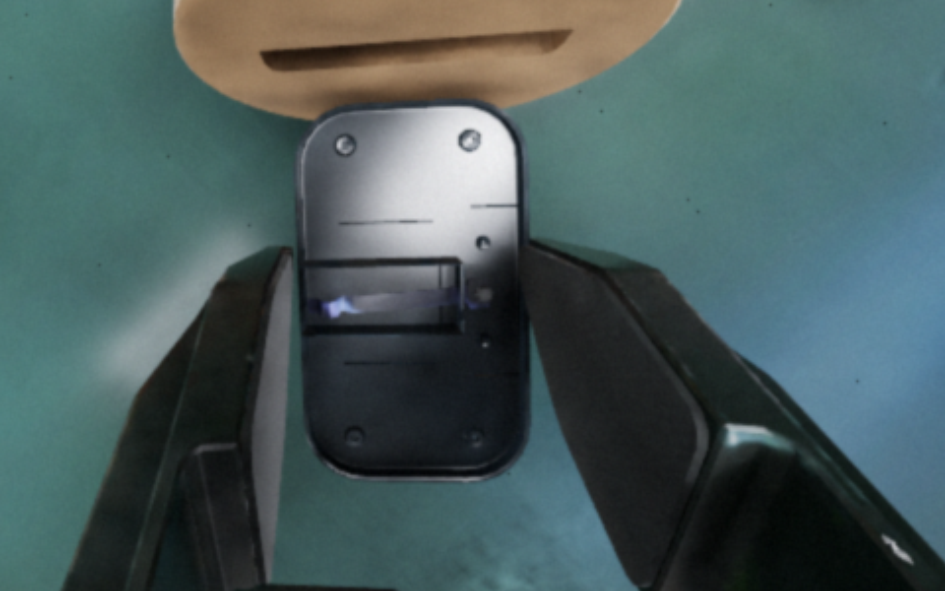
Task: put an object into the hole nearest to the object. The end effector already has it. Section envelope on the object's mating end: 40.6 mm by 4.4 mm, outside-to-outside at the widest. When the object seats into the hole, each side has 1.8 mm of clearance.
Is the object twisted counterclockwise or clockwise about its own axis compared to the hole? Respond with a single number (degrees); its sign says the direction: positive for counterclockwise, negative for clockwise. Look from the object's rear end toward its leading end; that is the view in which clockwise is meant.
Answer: -3
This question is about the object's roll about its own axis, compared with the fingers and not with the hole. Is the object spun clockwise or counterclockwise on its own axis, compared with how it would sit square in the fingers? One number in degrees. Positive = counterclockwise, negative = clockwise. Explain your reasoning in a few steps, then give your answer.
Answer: Across its leading end, its midline runs from x=322, y=105 to x=492, y=97
Square in the fingers, that would run from x=322, y=105 to x=492, y=97
So it's rolled about 0°
=> 0
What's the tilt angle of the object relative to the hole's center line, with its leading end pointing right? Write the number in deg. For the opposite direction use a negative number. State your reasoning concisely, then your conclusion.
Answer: Leading end at x=406, y=101
50 mm back along its center line: x=413, y=375
If it were straight, that would be at x=420, y=398
The difference has a component of 6.7 px left
At about 5.95 px/mm, that's 6.7 / 5.95 = 1.1 mm
Its rear end leans asin(1.1 / 50) = 1° that way, so its leading end points right
=> 1
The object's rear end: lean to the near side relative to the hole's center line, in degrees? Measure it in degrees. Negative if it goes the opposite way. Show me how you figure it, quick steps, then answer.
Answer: If it were straight, the object would be seen about 70° from end-on
It's seen about 86° from end-on
Its rear end leans 86 - 70 = 16° to the far side, so its leading end points to the near side
=> -16
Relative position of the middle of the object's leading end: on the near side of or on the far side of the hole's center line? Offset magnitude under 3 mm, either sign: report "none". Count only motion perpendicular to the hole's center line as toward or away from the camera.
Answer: Far side
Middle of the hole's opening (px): x=408, y=52
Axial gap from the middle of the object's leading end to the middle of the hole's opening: 1.8 mm
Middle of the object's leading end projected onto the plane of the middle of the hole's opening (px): x=405, y=91
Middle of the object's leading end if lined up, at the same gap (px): x=409, y=63
